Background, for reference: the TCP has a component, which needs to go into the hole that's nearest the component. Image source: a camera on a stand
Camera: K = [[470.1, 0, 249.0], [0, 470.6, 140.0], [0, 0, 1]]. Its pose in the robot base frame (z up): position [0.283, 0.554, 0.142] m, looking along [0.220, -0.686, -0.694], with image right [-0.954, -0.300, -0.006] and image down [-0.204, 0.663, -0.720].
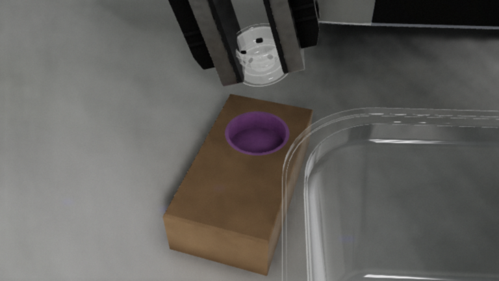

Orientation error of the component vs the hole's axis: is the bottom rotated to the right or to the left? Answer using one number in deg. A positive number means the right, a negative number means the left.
11
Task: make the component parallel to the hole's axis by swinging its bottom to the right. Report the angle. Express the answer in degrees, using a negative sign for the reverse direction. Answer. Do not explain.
-11
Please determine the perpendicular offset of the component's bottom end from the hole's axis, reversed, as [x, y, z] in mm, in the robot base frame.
[1.2, 3.5, 0.0]
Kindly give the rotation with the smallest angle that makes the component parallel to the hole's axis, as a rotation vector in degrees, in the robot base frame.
[6, -10, 0]
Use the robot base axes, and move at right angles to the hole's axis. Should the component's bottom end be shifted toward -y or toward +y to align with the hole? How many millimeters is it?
4 mm +y
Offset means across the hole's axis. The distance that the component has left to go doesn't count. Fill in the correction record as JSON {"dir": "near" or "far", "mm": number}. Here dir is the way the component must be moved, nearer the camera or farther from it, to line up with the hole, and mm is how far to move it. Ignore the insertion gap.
{"dir": "near", "mm": 3}
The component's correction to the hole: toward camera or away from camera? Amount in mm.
Toward camera, 3 mm.
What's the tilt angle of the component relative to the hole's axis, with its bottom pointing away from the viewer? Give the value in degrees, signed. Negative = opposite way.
3
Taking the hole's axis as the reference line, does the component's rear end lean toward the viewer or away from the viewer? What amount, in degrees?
3 degrees toward
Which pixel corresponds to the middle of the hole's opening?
(257, 132)
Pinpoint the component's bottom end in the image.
(264, 69)
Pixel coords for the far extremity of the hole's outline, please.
(257, 113)
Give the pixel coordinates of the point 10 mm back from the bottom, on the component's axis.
(258, 44)
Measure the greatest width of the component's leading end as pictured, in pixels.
58
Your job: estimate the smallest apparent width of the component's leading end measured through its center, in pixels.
35
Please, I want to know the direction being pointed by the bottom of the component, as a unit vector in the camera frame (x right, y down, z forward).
[0.20, 0.67, 0.71]
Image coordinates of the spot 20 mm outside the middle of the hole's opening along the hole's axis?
(257, 88)
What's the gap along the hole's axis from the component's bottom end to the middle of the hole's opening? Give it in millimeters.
26 mm
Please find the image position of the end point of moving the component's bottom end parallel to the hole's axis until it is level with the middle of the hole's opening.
(263, 126)
